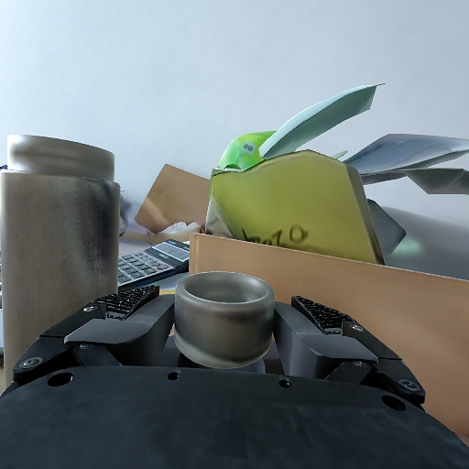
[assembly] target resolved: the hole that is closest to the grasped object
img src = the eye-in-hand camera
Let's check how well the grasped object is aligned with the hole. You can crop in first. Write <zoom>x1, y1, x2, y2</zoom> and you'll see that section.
<zoom>80, 179, 370, 469</zoom>
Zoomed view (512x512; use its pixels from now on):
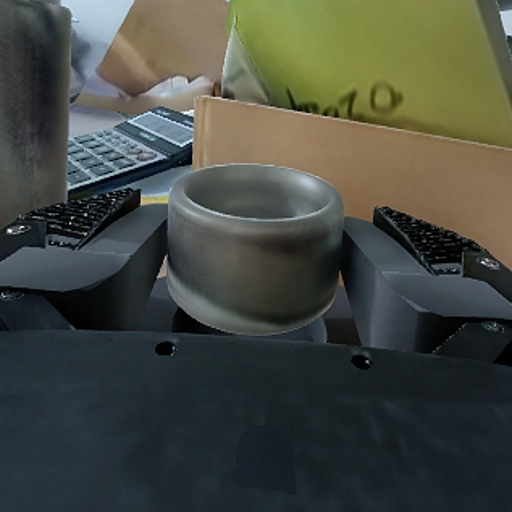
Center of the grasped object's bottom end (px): x=252, y=282
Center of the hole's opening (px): x=249, y=322
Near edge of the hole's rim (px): x=245, y=383
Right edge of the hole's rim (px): x=326, y=327
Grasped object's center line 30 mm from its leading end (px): x=257, y=204
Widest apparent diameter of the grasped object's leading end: 163 px
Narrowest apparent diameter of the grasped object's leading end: 95 px
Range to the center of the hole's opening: 19.5 cm
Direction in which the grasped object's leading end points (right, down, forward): [-0.07, 0.99, 0.13]
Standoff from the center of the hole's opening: 26 mm
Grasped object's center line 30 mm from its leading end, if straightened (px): x=258, y=203
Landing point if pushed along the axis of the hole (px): x=247, y=347
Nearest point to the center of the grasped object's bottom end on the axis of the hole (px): x=254, y=262

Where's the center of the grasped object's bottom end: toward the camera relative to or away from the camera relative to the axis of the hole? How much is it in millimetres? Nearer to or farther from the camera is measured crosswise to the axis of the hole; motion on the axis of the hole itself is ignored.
Toward, 15 mm

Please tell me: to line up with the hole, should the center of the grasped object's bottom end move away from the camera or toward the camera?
Away

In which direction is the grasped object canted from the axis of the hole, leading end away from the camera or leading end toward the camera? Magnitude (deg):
Away, 1 deg
